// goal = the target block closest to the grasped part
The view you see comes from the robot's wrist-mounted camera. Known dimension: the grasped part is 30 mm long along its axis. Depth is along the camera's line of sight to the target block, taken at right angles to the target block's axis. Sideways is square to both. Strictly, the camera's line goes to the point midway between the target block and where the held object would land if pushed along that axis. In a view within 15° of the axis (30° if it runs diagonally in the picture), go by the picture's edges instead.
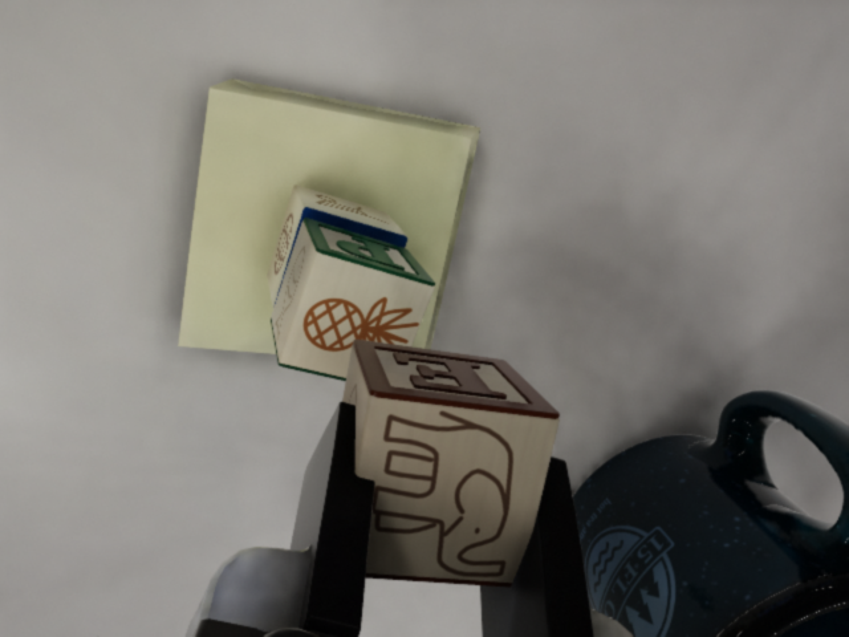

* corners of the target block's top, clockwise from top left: (317, 247), (437, 283), (394, 393), (276, 366)
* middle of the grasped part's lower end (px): (416, 423)

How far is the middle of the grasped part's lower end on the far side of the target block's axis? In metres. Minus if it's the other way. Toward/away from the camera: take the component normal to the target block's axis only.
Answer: 0.007

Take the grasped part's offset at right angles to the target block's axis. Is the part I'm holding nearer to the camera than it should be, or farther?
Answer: It's farther than it should be.

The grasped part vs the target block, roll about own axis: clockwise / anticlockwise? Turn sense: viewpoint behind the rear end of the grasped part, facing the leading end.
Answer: anticlockwise
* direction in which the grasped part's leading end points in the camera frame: [-0.18, -0.23, 0.96]
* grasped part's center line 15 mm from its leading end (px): (431, 455)
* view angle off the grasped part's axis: 24 degrees
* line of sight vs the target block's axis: 25 degrees
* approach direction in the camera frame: [-0.26, -0.37, 0.89]
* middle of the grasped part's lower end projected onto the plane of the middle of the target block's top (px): (377, 344)
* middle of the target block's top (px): (358, 324)

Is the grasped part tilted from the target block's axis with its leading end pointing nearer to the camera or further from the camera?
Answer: further

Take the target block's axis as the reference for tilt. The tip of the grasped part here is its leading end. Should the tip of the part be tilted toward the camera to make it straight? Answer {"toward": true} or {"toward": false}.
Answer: {"toward": true}
